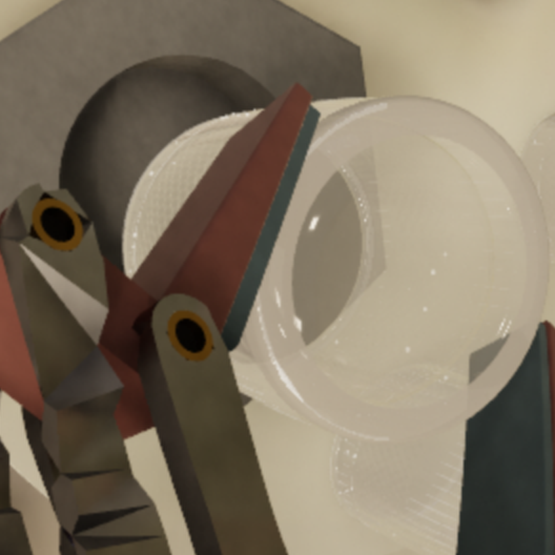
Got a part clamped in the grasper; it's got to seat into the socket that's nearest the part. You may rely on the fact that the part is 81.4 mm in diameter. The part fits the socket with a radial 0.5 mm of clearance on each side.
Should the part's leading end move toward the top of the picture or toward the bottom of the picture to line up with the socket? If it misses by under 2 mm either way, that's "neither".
up

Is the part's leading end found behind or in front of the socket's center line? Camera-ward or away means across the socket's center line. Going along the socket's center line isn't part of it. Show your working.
Leading end at [253, 246], socket at [190, 187]
Gap along the axis ≈ 10.6 mm
Pushed straight in, it lands at [239, 243]
Its miss has a component of 57.1 px away from the viewer
Scale that way ≈ 2.96 px/mm
Offset = 57.1 / 2.96 = 19.3 mm
=> behind

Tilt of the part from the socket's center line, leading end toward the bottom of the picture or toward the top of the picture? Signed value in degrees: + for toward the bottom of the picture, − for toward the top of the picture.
1
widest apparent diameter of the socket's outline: 263 px
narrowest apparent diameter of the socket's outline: 247 px
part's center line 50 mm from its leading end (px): [325, 259]
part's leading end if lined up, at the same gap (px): [203, 188]
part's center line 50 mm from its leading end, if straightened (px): [341, 265]
